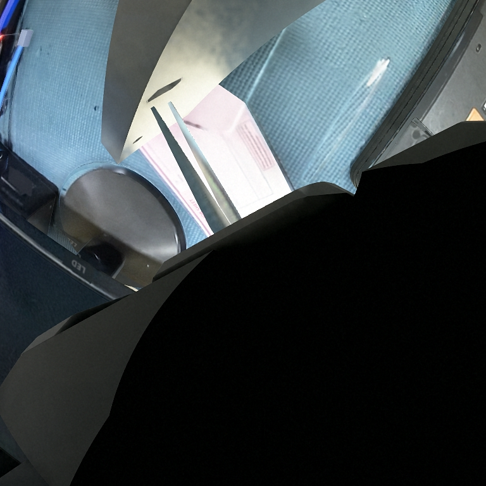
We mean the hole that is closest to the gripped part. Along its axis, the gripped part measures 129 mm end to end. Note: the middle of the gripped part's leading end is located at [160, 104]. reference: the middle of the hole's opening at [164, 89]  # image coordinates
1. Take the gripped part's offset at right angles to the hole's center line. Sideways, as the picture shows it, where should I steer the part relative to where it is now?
Further right
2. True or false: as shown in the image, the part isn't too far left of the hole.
False
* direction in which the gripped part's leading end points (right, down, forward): [-0.49, -0.85, -0.17]
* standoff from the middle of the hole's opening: 4.2 mm
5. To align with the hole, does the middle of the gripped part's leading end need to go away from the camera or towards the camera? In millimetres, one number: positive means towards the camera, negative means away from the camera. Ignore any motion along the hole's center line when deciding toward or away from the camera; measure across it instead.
-0.1
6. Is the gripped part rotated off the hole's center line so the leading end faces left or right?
right
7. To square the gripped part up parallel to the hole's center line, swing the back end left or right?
right
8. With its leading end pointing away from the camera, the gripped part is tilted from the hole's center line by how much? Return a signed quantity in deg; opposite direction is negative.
15
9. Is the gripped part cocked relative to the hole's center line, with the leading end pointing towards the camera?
no
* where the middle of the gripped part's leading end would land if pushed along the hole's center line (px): [154, 96]
